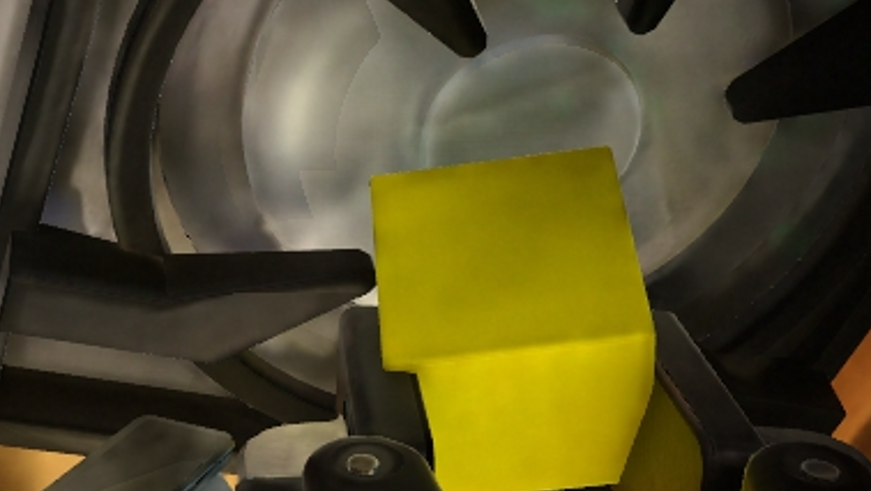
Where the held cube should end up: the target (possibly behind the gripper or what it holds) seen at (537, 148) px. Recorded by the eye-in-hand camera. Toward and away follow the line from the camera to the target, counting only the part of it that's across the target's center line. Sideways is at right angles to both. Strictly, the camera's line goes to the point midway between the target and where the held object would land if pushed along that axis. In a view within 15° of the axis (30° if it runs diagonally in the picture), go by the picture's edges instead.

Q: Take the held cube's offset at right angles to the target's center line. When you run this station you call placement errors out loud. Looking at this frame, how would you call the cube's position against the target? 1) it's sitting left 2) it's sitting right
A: 1

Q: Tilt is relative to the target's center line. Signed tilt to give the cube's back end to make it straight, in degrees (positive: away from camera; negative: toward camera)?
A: -6°

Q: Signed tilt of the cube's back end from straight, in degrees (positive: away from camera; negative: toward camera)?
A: +6°

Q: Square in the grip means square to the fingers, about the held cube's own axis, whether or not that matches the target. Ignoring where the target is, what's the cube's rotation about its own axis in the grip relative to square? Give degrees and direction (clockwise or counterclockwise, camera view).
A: 12° counterclockwise

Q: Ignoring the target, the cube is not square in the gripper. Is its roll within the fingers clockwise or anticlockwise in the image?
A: Anticlockwise

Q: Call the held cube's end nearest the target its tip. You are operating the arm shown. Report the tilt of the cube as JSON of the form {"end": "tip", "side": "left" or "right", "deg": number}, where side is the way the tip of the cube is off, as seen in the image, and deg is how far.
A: {"end": "tip", "side": "right", "deg": 10}

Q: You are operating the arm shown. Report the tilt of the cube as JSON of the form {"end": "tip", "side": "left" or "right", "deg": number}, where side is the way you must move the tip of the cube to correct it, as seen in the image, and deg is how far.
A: {"end": "tip", "side": "left", "deg": 10}
